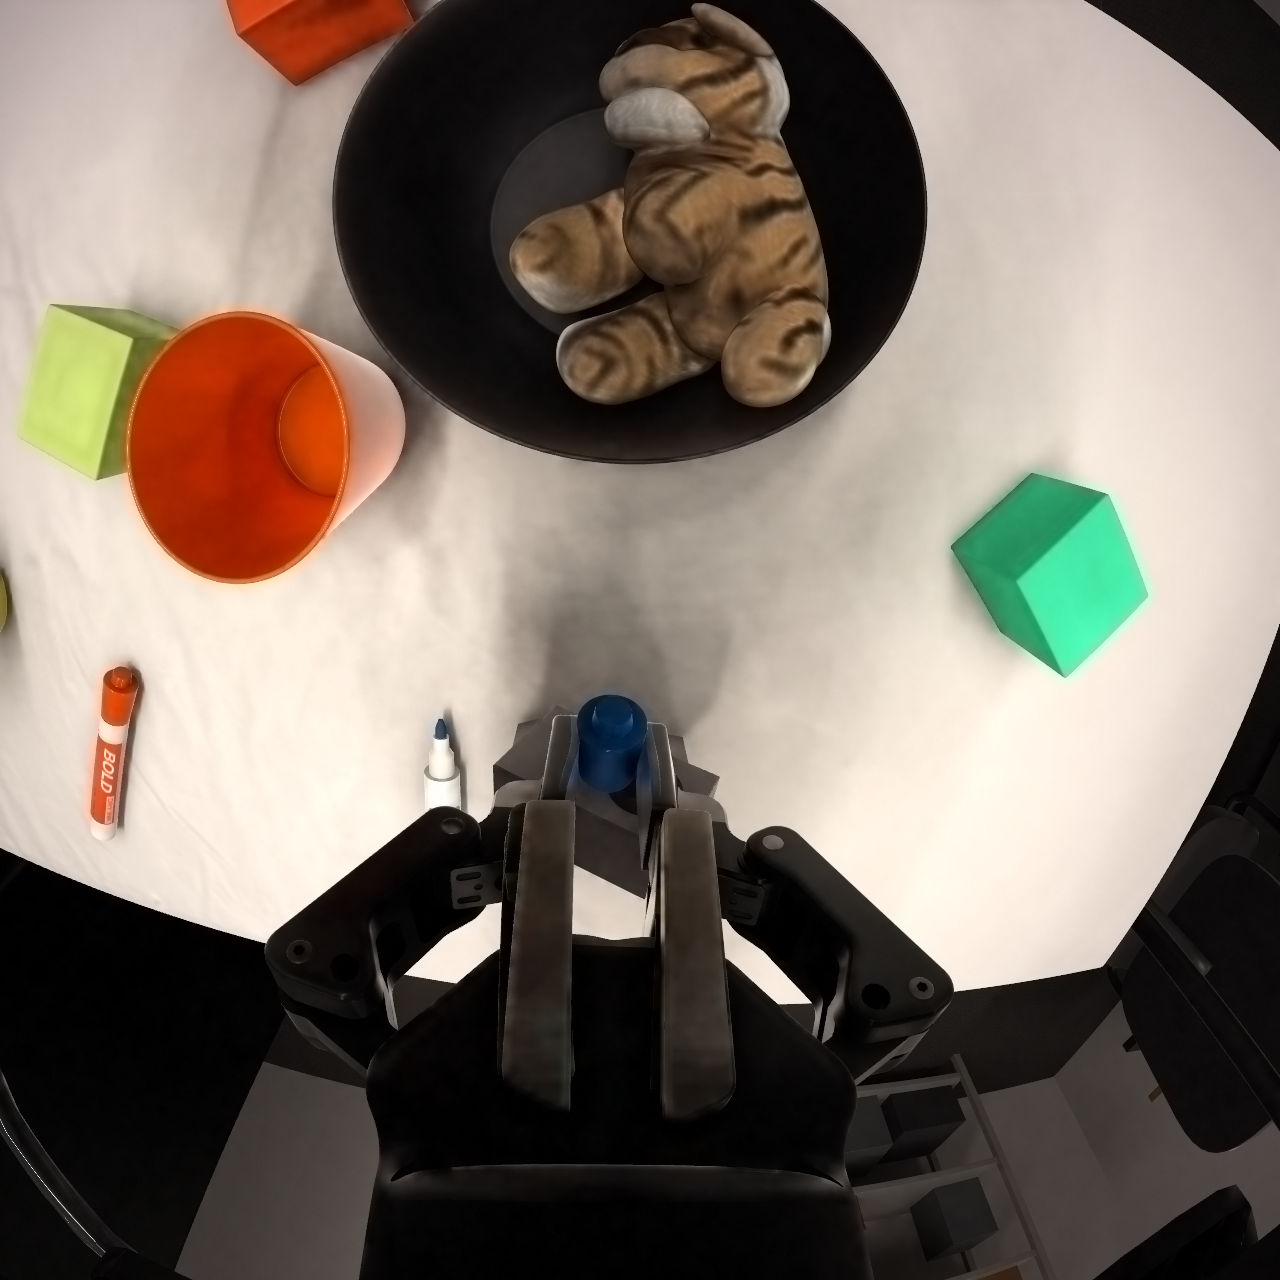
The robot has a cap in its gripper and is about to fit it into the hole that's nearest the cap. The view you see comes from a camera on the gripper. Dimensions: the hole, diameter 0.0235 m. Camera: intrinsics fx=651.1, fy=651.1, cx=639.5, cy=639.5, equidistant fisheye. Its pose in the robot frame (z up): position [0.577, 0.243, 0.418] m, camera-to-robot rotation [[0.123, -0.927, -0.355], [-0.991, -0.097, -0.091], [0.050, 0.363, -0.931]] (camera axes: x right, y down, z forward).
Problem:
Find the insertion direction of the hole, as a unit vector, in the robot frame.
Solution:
[-0.98, 0.00, -0.21]

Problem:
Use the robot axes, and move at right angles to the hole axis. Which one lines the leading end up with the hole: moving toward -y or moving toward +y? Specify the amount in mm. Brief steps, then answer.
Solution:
Move to the right ≈ 12.3 mm, along [-0.03, -0.99, 0.12]
Move away from the viewer ≈ 2.6 mm, along [0.21, -0.13, -0.97]
y: 12.3 × -0.99 + 2.6 × -0.13 = -12.5 mm
Answer: -y, 12.5 mm

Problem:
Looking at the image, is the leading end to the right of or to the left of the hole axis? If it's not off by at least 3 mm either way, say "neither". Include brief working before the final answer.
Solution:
Leading end at (606, 768), hole at (645, 787)
Gap along the axis ≈ 7.9 mm
Pushed straight in, it lands at (604, 787)
Its miss has a component of 40.5 px to the left
Scale that way ≈ 3.3 px/mm
Offset = 40.5 / 3.3 = 12.3 mm
Answer: left

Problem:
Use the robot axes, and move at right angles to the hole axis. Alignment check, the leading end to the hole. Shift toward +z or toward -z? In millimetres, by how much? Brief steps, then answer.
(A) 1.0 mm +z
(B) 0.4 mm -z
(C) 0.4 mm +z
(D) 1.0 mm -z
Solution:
Move to the right ≈ 12.3 mm, along [-0.03, -0.99, 0.12]
Move away from the viewer ≈ 2.6 mm, along [0.21, -0.13, -0.97]
z: 12.3 × 0.12 + 2.6 × -0.97 = -1.0 mm
Answer: D

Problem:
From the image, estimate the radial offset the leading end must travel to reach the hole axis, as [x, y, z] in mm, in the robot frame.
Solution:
[0.2, -12.5, -1.1]

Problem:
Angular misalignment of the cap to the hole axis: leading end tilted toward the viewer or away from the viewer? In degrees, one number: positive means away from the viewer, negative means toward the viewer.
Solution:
14

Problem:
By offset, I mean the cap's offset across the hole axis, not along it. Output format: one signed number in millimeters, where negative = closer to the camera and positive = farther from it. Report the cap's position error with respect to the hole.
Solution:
-2.6

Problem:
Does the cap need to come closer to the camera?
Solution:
No.
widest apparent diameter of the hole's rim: 77 px
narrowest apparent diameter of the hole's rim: 55 px
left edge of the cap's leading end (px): (579, 763)
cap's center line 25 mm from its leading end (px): (612, 719)
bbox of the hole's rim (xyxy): [606, 761, 683, 816]
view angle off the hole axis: 44°
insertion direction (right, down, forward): [-0.13, 0.83, 0.55]
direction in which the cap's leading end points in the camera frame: [-0.10, 0.68, 0.73]
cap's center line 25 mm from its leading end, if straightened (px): (616, 703)
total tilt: 14°
